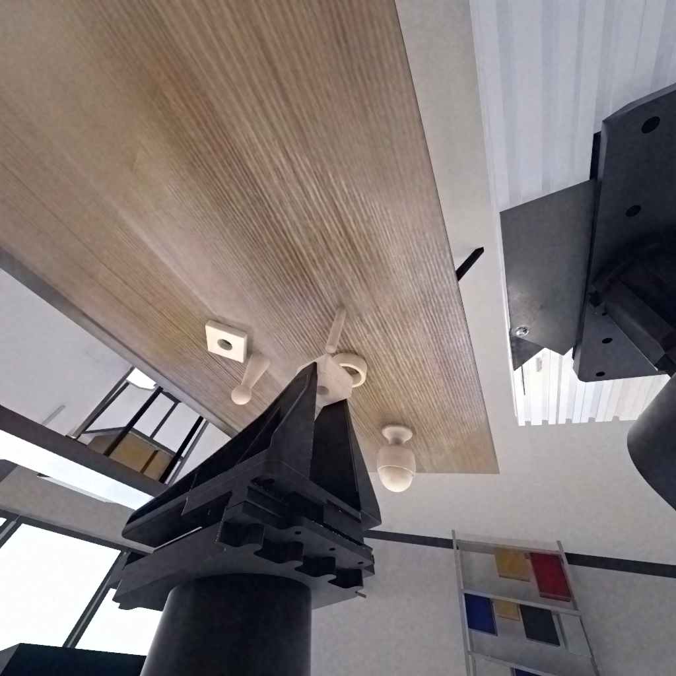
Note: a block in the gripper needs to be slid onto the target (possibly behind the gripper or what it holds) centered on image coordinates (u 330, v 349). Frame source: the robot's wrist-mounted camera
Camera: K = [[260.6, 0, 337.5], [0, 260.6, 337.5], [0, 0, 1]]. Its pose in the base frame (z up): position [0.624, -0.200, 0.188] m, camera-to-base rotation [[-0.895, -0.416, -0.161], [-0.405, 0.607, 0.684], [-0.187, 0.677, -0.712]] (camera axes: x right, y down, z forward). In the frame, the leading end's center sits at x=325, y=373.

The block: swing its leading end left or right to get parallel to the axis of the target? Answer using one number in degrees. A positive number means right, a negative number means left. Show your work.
Leading end at x=325, y=373
10 mm back along its center line: x=323, y=384
If it were straight, that would be at x=322, y=384
The difference has a component of 0.7 px right
At about 1.47 px/mm, that's 0.7 / 1.47 = 0.5 mm
Its back end leans asin(0.5 / 10) = 3° that way, so its leading end points left
=> +3
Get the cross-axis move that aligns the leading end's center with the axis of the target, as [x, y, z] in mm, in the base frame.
[1.2, 2.6, 0.0]
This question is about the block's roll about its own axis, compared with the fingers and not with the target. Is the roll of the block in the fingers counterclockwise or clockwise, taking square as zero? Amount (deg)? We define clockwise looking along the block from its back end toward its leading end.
2° counterclockwise
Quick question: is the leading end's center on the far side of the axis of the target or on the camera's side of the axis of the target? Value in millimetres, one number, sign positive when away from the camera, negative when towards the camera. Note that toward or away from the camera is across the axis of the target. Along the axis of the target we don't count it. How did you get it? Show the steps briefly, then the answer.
Leading end at x=325, y=373, target at x=330, y=349
Gap along the axis ≈ 25.2 mm
Pushed straight on, it lands at x=333, y=348
Its miss has a component of 2.0 px towards the camera
Scale that way ≈ 0.87 px/mm
Offset = 2.0 / 0.87 = 2.3 mm
=> -2.3
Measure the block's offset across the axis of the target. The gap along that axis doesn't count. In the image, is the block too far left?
No
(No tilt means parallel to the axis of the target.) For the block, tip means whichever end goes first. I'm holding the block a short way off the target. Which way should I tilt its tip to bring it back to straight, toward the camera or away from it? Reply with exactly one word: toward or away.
toward
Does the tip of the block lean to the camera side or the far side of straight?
It leans to the far side, by 3°.
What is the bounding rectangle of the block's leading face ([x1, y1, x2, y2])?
[297, 352, 354, 391]
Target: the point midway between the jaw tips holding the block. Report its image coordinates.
x=324, y=381
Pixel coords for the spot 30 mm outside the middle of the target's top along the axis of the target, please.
x=321, y=379
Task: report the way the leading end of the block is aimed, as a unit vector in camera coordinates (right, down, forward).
[0.13, -0.65, 0.75]
